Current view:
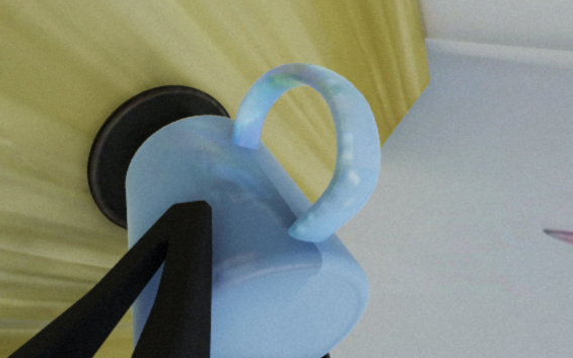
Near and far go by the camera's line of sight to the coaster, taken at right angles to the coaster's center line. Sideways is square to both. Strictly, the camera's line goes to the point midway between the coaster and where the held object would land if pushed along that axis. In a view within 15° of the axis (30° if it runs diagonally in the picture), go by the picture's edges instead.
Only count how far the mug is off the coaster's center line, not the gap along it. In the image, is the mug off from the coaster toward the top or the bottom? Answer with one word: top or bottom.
top
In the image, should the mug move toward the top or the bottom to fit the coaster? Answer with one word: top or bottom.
bottom
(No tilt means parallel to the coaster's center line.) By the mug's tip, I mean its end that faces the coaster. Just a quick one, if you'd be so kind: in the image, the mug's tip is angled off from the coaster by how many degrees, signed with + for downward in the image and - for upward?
-17°
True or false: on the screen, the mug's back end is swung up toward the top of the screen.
False
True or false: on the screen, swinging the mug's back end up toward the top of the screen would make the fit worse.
False
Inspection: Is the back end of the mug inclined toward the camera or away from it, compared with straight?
The back end is inclined 8° toward the camera.
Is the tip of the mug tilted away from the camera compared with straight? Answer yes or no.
yes
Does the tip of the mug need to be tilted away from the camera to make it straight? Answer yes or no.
no
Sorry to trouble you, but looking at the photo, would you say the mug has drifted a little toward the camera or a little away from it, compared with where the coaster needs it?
toward
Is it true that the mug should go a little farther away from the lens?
Yes
